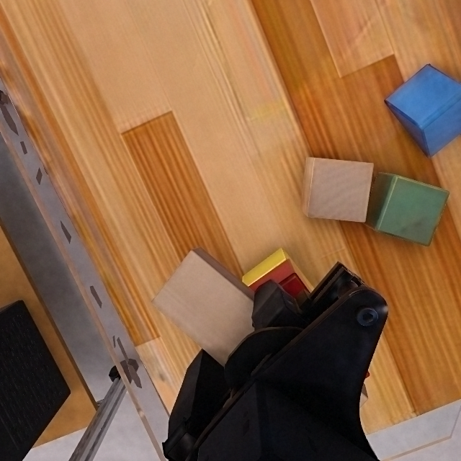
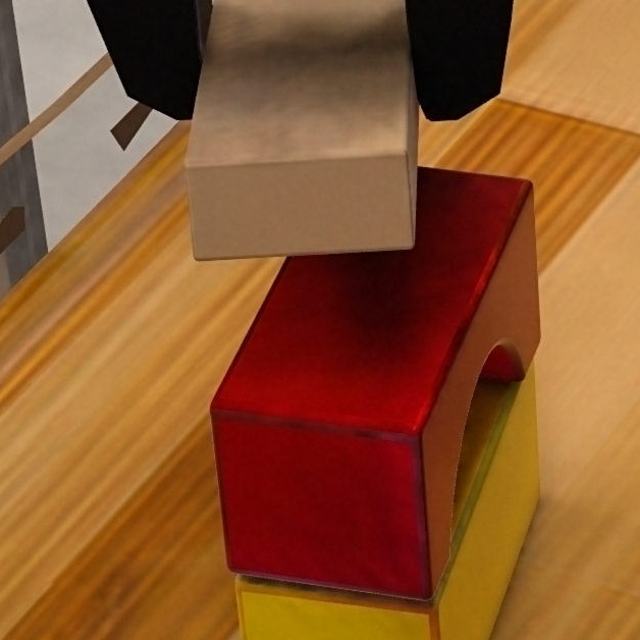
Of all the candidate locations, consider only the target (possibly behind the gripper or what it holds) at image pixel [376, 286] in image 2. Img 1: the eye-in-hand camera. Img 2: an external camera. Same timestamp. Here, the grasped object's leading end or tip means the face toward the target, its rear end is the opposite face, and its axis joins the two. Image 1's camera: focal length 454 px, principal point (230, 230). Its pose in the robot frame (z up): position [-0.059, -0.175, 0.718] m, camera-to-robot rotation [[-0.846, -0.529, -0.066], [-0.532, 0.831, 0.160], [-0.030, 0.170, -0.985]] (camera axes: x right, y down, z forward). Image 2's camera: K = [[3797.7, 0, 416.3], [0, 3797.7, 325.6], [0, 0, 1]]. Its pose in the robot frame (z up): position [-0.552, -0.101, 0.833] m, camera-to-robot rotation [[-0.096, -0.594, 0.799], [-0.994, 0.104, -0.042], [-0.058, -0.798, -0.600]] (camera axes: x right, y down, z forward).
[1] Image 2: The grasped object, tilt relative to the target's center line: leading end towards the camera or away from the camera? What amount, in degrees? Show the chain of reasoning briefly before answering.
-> Leading end at (316, 129)
10 mm back along its center line: (311, 63)
If it were straight, that would be at (311, 69)
The difference has a component of 8.2 px away from the camera
At about 3.9 px/mm, that's 8.2 / 3.9 = 2.1 mm
Its rear end leans asin(2.1 / 10) = 12° that way, so its leading end points towards the camera
Answer: 12° towards
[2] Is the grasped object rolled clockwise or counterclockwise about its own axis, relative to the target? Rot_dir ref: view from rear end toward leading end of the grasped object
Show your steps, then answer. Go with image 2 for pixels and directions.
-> Across its leading end, its midline runs from (214, 135) to (419, 123)
Matched to the target, that would run from (220, 124) to (414, 134)
So it's rolled about 16° counterclockwise
Answer: Counterclockwise
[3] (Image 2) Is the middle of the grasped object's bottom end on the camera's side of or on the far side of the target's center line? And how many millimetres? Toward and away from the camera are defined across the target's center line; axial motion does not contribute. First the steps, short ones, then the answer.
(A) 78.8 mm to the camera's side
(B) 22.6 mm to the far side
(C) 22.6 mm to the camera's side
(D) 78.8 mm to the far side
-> Image 2: leading end at (316, 129), target at (376, 286)
Image 1: leading end at (259, 338), target at (307, 343)
Let g be the gap along the axis, d the offset away from image 2's camera, and s the offset to the right in image 2
s ≈ -6.4 mm
In image 2 it looks 22.7 mm out along the axis: 0.81 g + 0.59 d = 22.7
In image 1 it looks -7.9 mm out along the axis: 0.42 g - 0.72 d - 0.55 s = -7.9
Solving: g = 11.6 mm, d = 22.6 mm
Answer: B
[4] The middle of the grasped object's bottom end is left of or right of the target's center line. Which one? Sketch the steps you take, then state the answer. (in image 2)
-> Leading end at (316, 129), target at (376, 286)
Gap along the axis ≈ 11.7 mm
Pushed straight on, it lands at (322, 197)
Its miss has a component of 45.5 px left
Scale that way ≈ 7.12 px/mm
Offset = 45.5 / 7.12 = 6.4 mm
Answer: Left
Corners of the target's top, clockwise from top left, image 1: (241, 310), (296, 272), (372, 376), (317, 411)
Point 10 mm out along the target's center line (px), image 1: (310, 353)
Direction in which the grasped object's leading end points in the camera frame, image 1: [0.20, -0.05, 0.98]
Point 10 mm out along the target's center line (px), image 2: (371, 227)
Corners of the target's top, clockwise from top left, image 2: (337, 151), (536, 175), (419, 434), (203, 405)
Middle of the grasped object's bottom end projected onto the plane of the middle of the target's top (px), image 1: (258, 327)
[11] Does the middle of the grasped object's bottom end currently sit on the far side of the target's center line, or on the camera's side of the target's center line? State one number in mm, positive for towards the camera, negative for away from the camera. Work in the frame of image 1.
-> 11.9
